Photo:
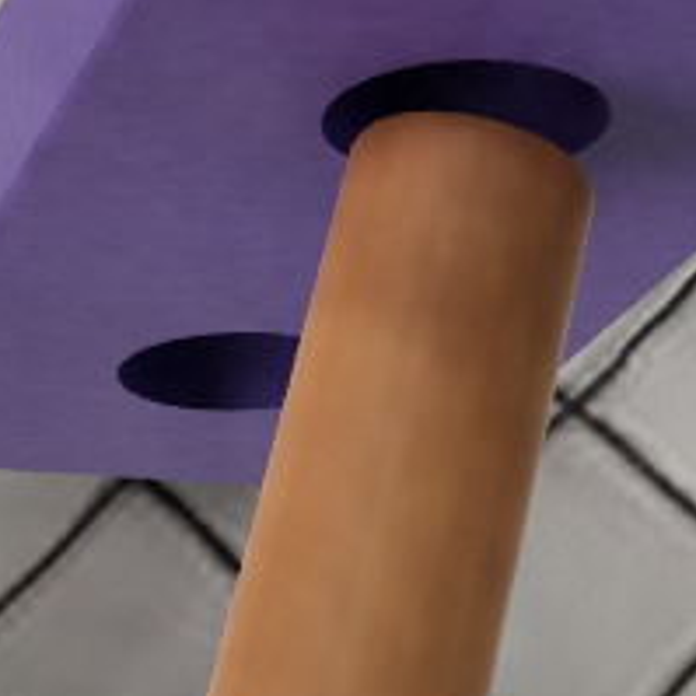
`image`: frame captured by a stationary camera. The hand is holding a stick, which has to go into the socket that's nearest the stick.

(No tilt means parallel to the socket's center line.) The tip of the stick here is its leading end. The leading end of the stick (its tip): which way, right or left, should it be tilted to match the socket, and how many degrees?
Left, 14.2°

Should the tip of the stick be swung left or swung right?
It should be swung left.

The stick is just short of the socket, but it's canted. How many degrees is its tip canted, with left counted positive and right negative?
-14.2°

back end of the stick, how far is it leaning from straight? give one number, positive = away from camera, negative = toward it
-4.2°

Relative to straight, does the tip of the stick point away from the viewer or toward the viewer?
away
